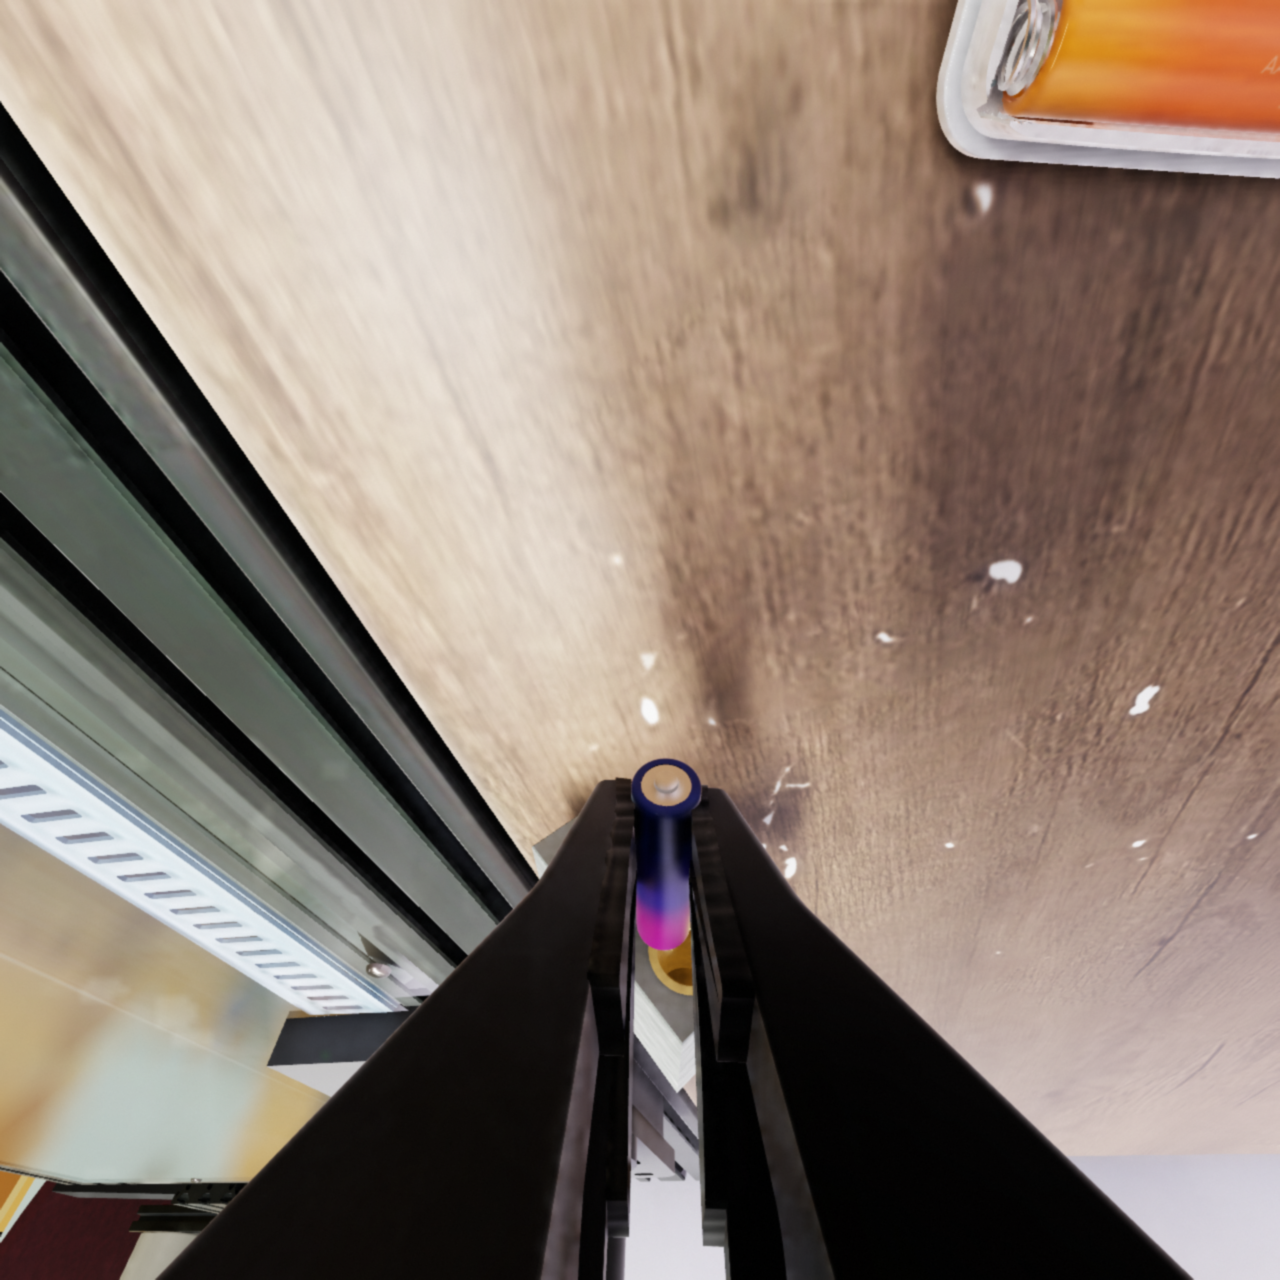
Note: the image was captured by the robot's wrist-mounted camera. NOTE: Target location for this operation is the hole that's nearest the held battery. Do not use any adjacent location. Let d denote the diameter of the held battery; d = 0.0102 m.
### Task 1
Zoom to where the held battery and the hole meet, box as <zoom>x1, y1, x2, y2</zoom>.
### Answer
<zoom>520, 800, 780, 1060</zoom>
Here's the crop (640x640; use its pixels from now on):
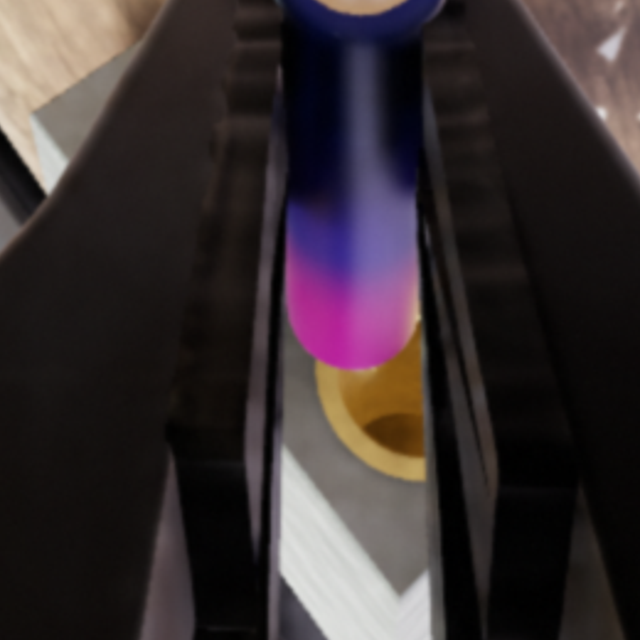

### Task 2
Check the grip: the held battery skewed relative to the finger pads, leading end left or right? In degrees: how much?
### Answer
0°
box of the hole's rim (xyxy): [336, 286, 501, 457]
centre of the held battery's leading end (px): (352, 306)
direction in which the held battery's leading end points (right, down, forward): [0.02, 0.77, 0.64]
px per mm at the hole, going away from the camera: 12.6

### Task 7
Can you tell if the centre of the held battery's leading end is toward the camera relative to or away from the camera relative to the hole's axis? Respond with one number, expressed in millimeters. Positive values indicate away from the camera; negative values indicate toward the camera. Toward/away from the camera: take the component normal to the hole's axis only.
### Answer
-1

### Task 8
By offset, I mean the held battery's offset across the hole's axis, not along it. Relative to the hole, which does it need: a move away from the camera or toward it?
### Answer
away
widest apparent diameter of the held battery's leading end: 134 px
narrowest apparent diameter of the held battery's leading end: 130 px
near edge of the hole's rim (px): (413, 457)
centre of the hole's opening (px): (418, 368)
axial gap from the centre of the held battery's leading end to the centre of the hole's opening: 12 mm

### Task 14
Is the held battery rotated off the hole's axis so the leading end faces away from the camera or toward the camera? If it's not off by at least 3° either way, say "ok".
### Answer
ok
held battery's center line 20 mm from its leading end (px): (355, 171)
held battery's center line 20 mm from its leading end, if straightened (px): (356, 174)
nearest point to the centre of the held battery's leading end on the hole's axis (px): (424, 305)
